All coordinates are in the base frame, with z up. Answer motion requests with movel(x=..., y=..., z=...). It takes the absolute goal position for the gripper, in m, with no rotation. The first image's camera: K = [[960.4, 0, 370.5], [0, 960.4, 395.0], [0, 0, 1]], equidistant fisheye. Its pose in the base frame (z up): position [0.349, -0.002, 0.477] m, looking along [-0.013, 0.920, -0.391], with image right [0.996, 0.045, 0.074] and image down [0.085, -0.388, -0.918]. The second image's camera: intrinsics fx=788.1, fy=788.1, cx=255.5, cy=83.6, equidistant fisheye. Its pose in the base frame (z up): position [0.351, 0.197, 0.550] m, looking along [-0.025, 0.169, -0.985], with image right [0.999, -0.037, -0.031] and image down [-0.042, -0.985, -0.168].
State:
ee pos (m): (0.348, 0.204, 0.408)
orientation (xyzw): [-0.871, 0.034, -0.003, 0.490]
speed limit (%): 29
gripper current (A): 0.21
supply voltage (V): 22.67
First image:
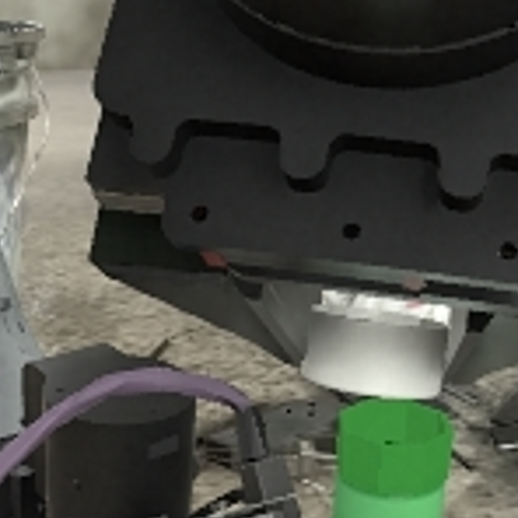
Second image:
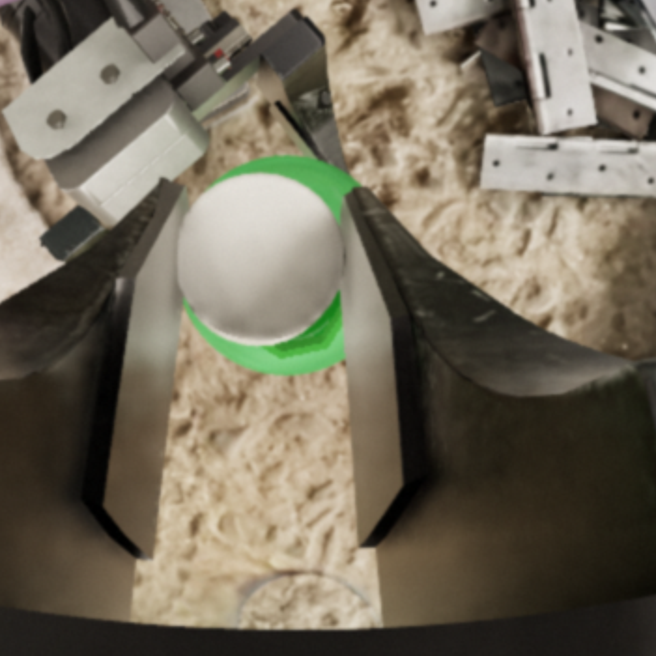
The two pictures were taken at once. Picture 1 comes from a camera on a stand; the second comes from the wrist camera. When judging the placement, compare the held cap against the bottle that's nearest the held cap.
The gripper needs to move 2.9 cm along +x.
movel(x=0.377, y=0.204, z=0.408)

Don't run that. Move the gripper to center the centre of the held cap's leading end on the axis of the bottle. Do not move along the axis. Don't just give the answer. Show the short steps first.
Now at (0.348, 0.204, 0.408)
Move by (0.006, -0.007, 0.000)
x: 0.348 + 0.006 = 0.354
y: 0.204 - 0.007 = 0.197
z: 0.408 + 0.000 = 0.408
Answer: movel(x=0.354, y=0.197, z=0.408)
